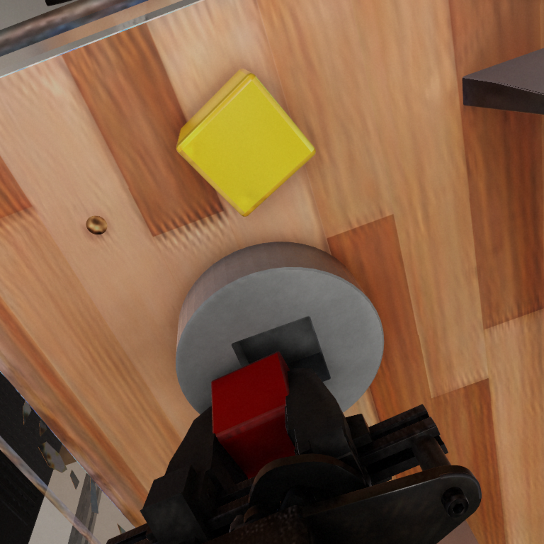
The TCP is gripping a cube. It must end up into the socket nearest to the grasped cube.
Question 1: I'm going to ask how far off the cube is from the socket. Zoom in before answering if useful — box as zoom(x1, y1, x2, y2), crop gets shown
zoom(180, 240, 410, 470)
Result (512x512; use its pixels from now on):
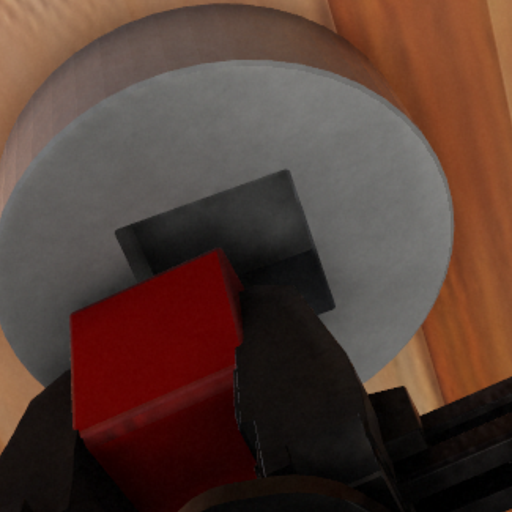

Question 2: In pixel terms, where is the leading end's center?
[179, 333]

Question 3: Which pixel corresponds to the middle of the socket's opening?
[229, 271]

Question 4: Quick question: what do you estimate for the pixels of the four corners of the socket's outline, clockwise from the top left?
[113, 230], [288, 167], [336, 308], [176, 365]

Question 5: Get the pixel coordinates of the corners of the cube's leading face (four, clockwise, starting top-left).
[67, 309], [218, 241], [283, 356], [143, 417]

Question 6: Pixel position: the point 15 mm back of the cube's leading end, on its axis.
[190, 398]

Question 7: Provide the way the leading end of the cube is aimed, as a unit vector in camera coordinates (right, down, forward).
[-0.14, -0.47, 0.87]

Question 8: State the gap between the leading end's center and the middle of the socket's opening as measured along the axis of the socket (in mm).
1.1

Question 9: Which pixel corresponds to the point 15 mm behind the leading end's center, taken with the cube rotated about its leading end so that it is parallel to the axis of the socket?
[191, 397]

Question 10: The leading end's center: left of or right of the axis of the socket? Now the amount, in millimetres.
10.9 mm left

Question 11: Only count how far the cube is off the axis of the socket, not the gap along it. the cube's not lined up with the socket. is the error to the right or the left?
to the left

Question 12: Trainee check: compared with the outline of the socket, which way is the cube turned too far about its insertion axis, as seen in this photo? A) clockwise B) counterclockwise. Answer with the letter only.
B

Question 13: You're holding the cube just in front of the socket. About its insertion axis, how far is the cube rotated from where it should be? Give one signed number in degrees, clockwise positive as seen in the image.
-6°

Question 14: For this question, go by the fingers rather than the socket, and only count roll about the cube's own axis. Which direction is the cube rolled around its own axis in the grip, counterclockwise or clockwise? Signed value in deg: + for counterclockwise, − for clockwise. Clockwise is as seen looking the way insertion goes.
-1

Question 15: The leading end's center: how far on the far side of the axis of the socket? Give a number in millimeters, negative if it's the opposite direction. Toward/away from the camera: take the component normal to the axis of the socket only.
+10.2

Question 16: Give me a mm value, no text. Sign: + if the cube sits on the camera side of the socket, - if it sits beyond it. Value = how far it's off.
-10.2

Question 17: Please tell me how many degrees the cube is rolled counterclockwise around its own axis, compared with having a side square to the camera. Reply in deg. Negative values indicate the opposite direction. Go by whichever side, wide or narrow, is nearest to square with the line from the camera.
+17

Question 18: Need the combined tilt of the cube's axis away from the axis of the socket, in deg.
1
